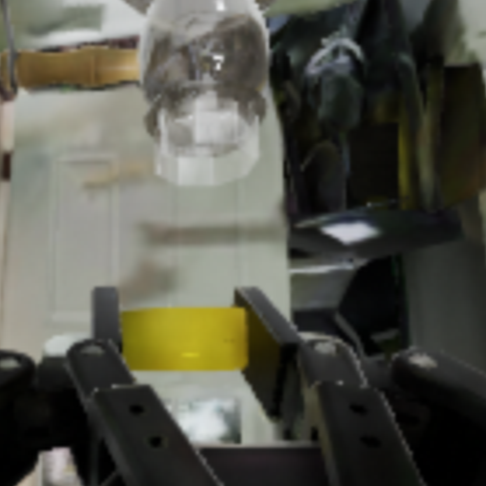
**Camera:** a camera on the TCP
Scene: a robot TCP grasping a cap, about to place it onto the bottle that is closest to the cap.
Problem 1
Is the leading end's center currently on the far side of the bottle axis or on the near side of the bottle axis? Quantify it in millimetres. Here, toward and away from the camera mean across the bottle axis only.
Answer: 4.1 mm to the far side
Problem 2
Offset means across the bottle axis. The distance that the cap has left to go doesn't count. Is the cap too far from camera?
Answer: Yes
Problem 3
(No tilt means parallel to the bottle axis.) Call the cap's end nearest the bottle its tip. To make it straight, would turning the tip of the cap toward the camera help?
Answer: No
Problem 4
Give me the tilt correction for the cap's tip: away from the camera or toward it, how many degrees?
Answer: Away from the camera, 9.2°
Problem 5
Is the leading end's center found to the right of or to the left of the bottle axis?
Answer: Left
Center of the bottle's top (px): [206, 166]
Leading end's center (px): [181, 310]
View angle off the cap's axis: 86.7°
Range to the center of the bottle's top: 17.0 cm
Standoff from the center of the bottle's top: 41.2 mm
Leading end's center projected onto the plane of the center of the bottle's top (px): [179, 174]
